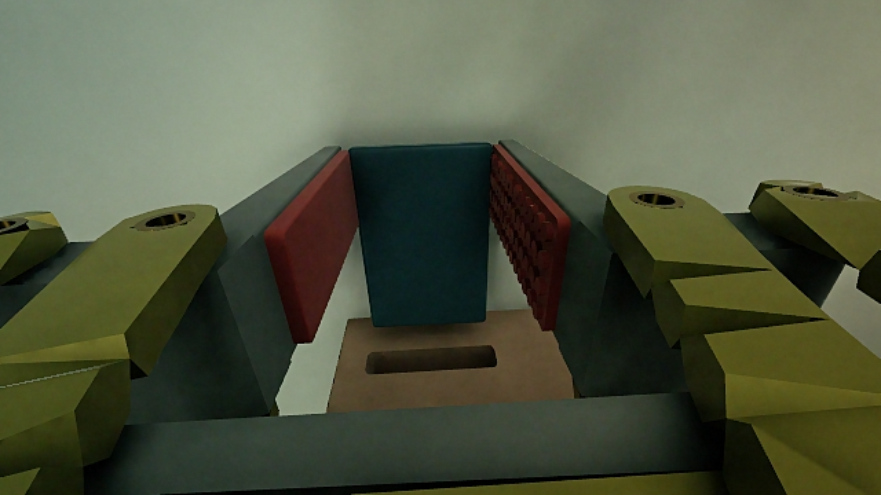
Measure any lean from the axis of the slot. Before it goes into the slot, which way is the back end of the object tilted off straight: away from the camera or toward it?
The back end is tilted 5.4° away from the camera.
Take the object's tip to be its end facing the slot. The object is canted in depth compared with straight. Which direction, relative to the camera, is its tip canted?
Toward the camera
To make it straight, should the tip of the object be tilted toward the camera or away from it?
The tip should be tilted 5.4° away from the camera.
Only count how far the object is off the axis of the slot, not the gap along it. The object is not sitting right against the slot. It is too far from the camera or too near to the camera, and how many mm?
Too far from the camera, by 10 mm.
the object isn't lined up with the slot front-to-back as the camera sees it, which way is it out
back, away from the camera
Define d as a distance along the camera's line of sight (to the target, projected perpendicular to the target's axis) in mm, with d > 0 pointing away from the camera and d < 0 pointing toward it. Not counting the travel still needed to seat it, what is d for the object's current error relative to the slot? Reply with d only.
10
